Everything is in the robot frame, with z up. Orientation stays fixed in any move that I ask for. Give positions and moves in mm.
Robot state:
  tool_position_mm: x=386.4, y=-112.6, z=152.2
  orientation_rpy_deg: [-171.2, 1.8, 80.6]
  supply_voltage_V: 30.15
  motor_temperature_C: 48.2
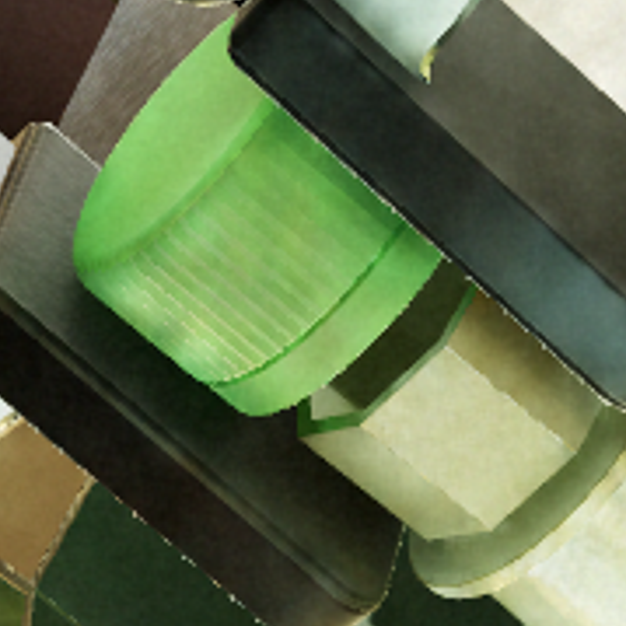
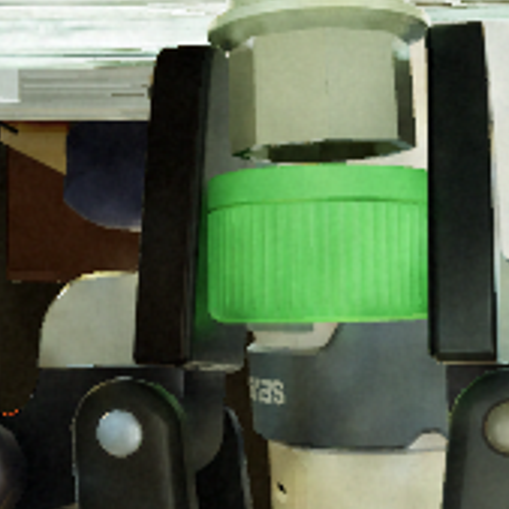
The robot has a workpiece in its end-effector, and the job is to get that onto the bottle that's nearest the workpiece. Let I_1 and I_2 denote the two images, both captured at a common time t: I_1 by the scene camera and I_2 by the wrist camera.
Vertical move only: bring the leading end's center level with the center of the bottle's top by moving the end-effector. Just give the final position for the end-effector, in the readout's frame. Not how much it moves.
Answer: x=386.4, y=-112.6, z=148.6
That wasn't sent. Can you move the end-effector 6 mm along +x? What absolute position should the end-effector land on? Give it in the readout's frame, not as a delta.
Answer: x=392.4, y=-112.6, z=152.2
